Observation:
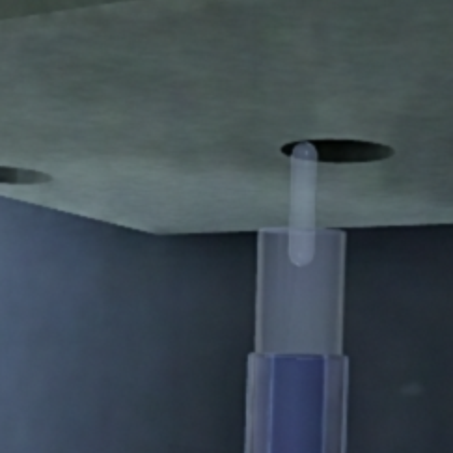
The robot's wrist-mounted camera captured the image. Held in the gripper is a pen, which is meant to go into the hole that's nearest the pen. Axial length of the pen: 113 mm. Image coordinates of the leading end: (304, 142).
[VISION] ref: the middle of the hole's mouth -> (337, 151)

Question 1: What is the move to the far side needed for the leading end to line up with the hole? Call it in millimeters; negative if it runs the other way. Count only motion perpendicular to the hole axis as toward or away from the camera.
4.4

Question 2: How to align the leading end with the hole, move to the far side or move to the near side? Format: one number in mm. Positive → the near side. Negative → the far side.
-4.4

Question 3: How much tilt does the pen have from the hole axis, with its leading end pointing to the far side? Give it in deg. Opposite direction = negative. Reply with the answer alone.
-3

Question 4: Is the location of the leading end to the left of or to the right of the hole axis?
Left

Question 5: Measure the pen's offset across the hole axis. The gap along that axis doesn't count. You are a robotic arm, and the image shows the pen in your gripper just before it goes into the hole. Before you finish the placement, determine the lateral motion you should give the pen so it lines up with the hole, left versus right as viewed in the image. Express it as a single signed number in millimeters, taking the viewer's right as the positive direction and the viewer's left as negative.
+2.9 mm
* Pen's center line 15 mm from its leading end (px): (299, 315)
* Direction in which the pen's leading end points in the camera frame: [0.03, -1.00, -0.01]
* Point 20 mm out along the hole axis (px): (329, 373)

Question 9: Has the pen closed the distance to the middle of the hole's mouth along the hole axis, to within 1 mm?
Yes
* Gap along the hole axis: 0.2 mm
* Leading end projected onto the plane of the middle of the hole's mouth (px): (305, 140)
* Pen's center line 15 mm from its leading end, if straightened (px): (298, 314)
